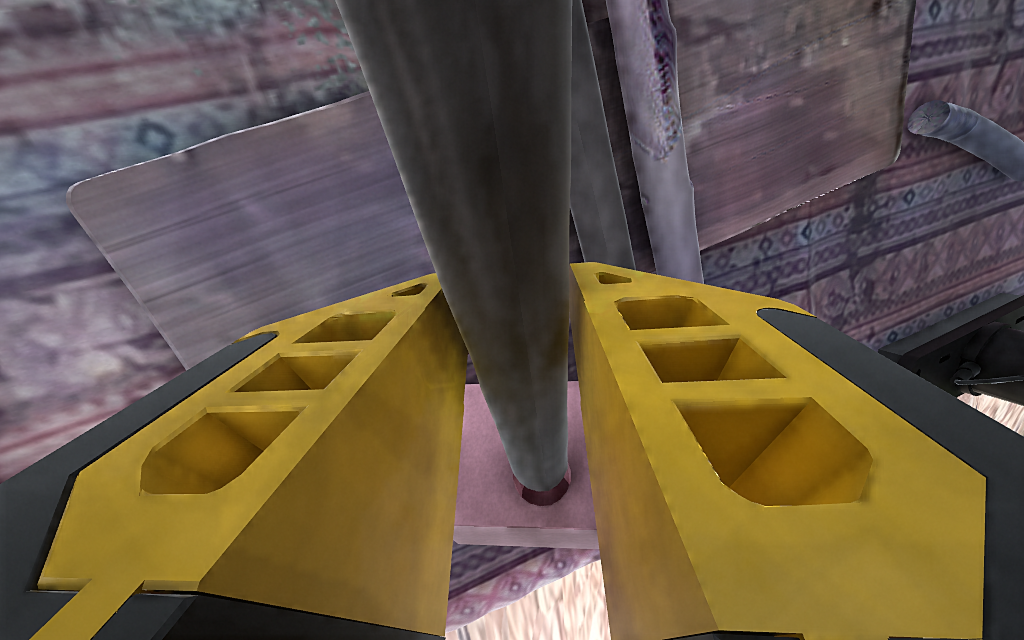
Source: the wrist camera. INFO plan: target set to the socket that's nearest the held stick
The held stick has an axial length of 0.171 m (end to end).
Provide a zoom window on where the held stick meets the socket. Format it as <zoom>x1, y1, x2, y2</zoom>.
<zoom>360, 350, 630, 620</zoom>
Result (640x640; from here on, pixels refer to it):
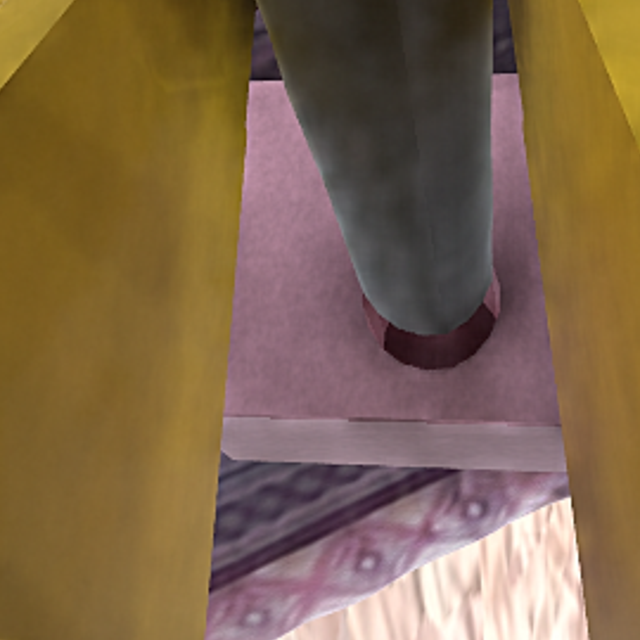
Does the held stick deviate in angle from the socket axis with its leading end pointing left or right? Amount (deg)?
Left, 1 degree
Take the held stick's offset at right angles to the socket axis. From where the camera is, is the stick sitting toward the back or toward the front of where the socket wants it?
back
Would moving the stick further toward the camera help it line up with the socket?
Yes
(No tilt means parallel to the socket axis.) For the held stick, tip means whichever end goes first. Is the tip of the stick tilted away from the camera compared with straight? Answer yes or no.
yes
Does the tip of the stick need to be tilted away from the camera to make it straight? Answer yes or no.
no
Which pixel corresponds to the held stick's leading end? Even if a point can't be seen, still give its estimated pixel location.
(425, 263)
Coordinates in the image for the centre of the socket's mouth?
(430, 294)
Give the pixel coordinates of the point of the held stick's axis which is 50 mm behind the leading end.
(401, 128)
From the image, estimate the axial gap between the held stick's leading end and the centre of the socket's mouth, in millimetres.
9.3 mm
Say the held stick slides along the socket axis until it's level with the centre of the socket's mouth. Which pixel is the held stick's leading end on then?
(429, 284)
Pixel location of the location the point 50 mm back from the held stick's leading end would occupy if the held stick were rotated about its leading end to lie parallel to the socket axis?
(387, 108)
